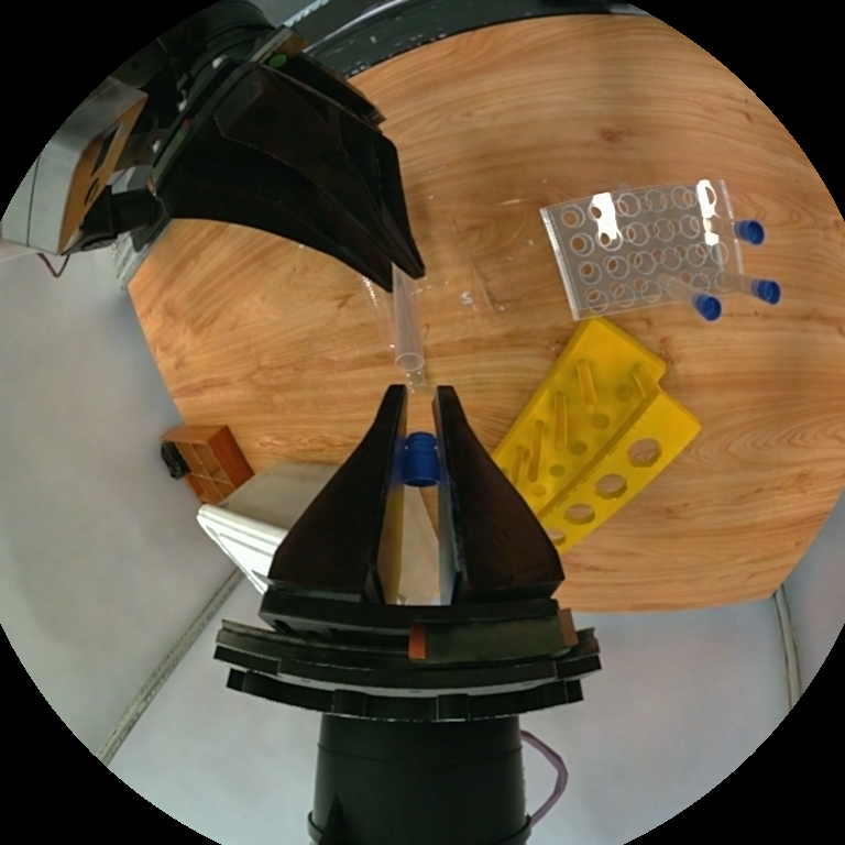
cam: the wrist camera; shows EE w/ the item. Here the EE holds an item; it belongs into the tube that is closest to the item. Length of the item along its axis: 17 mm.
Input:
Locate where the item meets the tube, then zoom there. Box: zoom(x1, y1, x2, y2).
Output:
zoom(280, 320, 490, 530)
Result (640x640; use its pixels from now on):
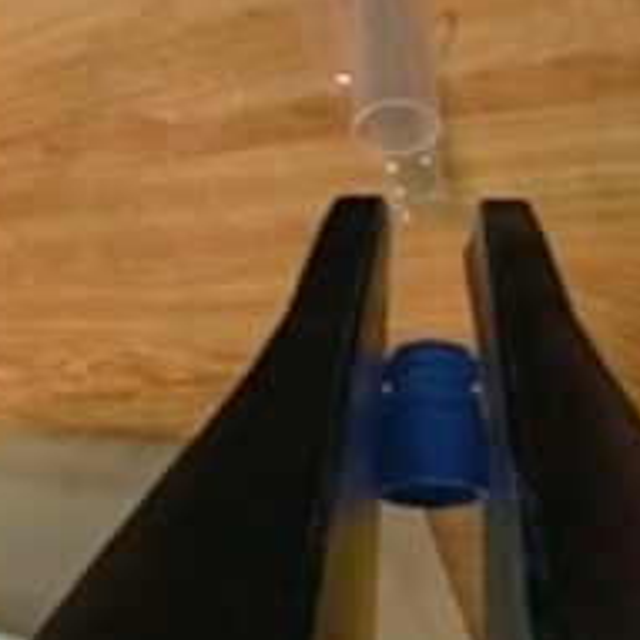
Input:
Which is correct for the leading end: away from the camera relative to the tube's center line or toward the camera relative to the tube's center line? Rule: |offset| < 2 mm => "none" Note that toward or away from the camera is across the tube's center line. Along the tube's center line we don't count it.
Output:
toward
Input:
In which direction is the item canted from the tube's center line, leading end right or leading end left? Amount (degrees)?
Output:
4 degrees right
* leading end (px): (431, 354)
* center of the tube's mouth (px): (397, 129)
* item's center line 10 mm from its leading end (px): (431, 437)
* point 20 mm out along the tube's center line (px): (405, 257)
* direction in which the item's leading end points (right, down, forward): [-0.01, -0.91, 0.42]
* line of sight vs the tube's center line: 54 degrees
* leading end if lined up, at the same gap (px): (413, 369)
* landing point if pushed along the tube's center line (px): (411, 108)
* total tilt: 4 degrees
